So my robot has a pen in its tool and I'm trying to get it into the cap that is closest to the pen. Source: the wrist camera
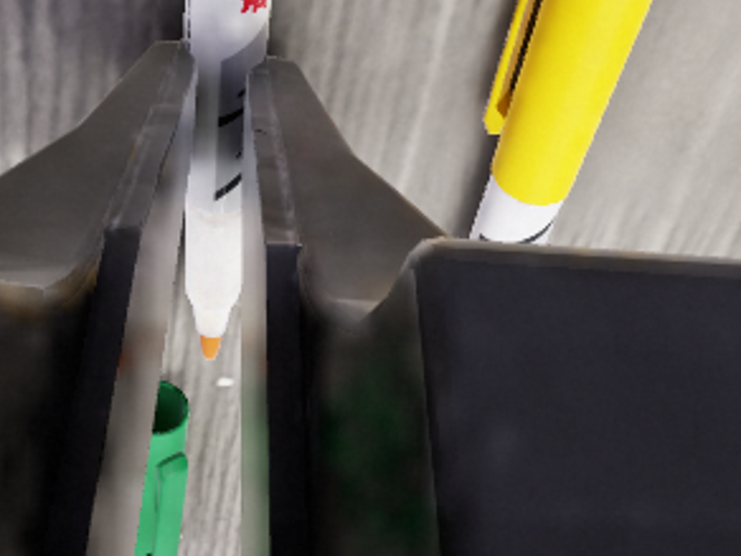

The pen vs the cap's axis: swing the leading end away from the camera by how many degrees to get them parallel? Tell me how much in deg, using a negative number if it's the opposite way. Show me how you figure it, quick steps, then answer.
If it were straight, the pen would be seen about 38° from end-on
It's seen about 37° from end-on
Its tail end leans 38 - 37 = 1° towards the camera, so its leading end points away from the camera
Answer: -1
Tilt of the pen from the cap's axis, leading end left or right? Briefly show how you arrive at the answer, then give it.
Leading end at [209, 356]
50 mm back along its center line: [222, 111]
If it were straight, that would be at [247, 110]
The difference has a component of 24.5 px left
At about 7.8 px/mm, that's 24.5 / 7.8 = 3.1 mm
Its tail end leans asin(3.1 / 50) = 4° that way, so its leading end points right
Answer: right
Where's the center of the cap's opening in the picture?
[155, 407]
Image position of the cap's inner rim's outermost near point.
[152, 432]
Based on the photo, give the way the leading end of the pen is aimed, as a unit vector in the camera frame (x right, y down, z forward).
[-0.07, 0.80, 0.60]
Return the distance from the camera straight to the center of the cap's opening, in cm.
20.0 cm
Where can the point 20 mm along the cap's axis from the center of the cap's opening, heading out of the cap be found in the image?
[165, 326]
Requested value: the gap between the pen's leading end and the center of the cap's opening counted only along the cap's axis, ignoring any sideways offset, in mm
13.9
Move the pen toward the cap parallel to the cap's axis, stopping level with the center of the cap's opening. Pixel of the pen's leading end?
[201, 412]
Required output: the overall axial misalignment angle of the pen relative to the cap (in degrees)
4
